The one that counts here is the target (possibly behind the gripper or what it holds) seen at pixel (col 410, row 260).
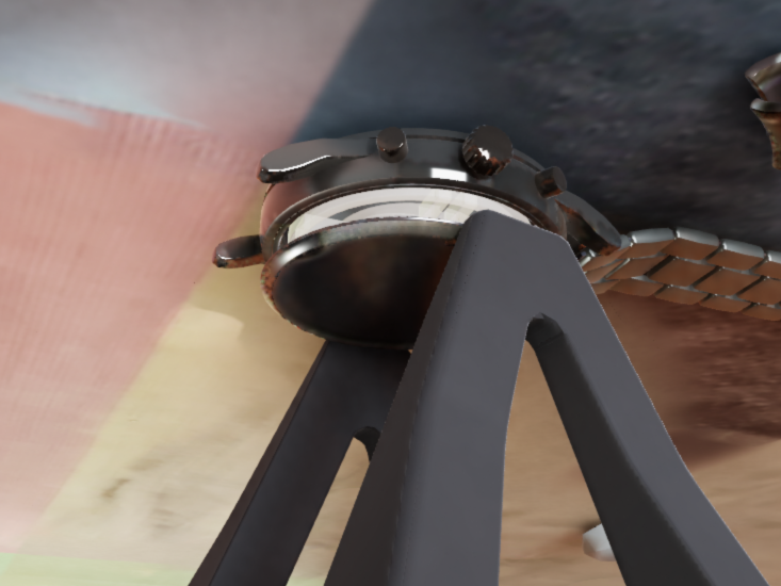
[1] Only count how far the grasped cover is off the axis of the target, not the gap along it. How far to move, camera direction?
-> 3.7 mm away from the camera.
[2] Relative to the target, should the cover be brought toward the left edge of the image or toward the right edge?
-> It should be brought toward the right edge.
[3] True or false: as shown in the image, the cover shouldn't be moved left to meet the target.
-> True
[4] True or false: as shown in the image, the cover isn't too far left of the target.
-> False
